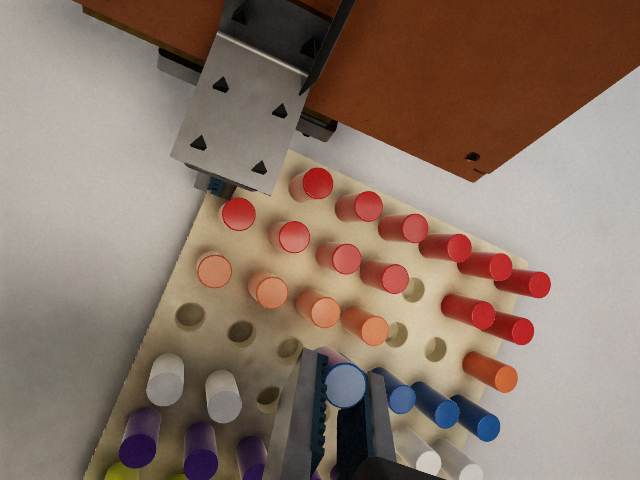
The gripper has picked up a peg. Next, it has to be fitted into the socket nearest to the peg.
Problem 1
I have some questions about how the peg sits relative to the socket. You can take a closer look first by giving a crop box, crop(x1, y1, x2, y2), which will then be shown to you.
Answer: crop(260, 290, 440, 470)
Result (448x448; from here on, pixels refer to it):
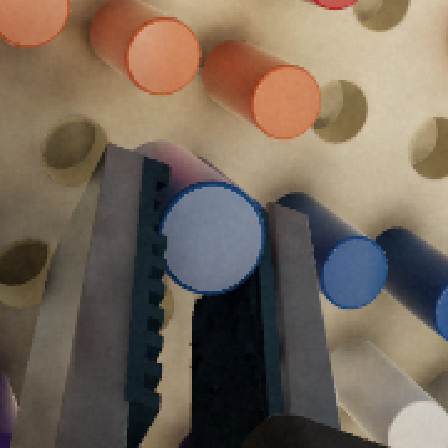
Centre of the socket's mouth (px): x=75, y=151
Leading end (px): x=158, y=184
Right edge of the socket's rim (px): x=108, y=148
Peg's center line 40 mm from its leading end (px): x=211, y=238
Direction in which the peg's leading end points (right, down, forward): [-0.16, 0.10, 0.98]
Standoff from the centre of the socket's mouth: 48.5 mm
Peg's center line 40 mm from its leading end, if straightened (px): x=247, y=275
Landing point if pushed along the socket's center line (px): x=90, y=115
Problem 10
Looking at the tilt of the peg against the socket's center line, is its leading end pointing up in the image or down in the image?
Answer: Down
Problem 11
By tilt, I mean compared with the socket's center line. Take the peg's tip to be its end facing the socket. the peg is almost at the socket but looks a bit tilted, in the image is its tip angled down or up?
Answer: its tip is angled down.
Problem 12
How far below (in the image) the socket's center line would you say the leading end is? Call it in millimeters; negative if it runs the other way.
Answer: -7.2
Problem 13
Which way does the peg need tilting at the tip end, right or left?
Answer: Left
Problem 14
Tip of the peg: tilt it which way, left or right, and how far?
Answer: 7° to the left
